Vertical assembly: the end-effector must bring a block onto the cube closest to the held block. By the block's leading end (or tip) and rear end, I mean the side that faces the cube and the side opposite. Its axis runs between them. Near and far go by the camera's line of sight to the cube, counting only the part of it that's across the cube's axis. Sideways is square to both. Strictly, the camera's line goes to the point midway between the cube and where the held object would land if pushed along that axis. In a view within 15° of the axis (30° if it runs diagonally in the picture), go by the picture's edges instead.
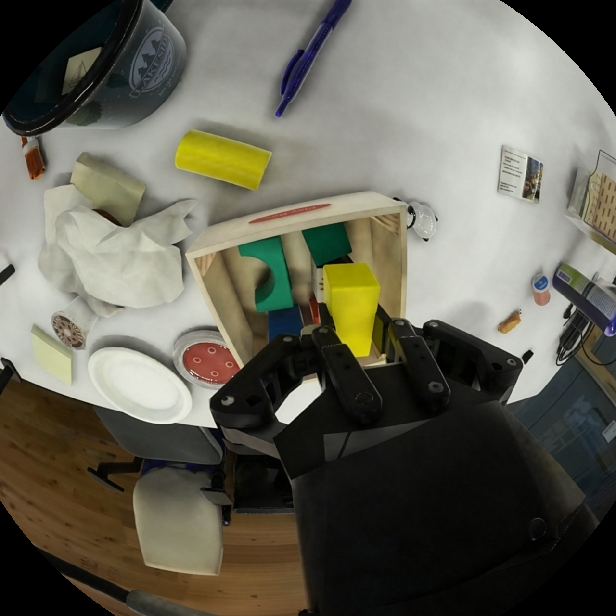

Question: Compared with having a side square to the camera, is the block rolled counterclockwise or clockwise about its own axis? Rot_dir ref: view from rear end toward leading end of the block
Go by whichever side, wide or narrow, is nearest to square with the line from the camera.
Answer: Clockwise
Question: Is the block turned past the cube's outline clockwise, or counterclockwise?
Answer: counterclockwise
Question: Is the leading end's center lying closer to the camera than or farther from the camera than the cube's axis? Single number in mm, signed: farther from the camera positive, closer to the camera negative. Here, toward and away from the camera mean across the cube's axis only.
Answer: 3.9
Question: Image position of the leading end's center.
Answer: (343, 300)
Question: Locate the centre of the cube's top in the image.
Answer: (336, 284)
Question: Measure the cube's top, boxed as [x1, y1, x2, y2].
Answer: [316, 265, 357, 303]
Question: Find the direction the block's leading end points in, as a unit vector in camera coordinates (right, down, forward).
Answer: [-0.06, -0.62, 0.78]
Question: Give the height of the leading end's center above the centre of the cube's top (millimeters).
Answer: 16.8
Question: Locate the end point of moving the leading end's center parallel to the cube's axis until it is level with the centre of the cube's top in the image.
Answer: (338, 288)
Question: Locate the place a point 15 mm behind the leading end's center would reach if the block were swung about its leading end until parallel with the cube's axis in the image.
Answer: (349, 312)
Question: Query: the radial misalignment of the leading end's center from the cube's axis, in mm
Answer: 3.9
